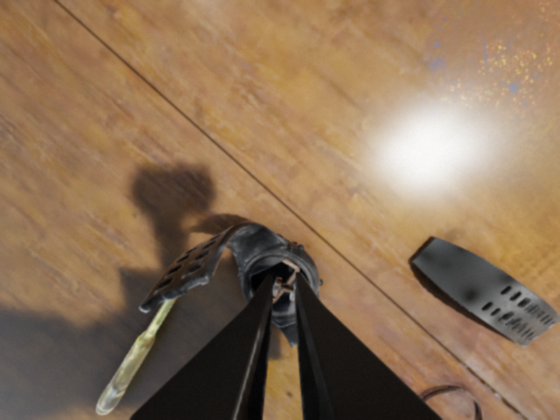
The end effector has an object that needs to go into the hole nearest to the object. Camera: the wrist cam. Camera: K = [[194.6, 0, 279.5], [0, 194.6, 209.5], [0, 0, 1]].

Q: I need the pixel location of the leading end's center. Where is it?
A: (285, 286)
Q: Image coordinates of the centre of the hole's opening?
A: (278, 286)
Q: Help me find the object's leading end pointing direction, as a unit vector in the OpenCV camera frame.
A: [0.03, -0.53, 0.85]
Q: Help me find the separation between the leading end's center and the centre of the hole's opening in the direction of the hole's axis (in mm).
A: 3.5 mm
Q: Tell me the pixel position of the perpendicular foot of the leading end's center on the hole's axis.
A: (277, 290)
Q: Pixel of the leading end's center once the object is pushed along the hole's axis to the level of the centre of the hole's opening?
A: (286, 282)
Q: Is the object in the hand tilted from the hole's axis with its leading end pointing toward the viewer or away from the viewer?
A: Toward
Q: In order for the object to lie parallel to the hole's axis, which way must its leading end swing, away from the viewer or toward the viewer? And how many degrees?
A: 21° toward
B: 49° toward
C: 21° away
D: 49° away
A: C
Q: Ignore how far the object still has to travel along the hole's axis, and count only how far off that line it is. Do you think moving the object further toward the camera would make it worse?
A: Yes
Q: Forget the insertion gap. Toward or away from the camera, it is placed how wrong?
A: Too much toward the camera
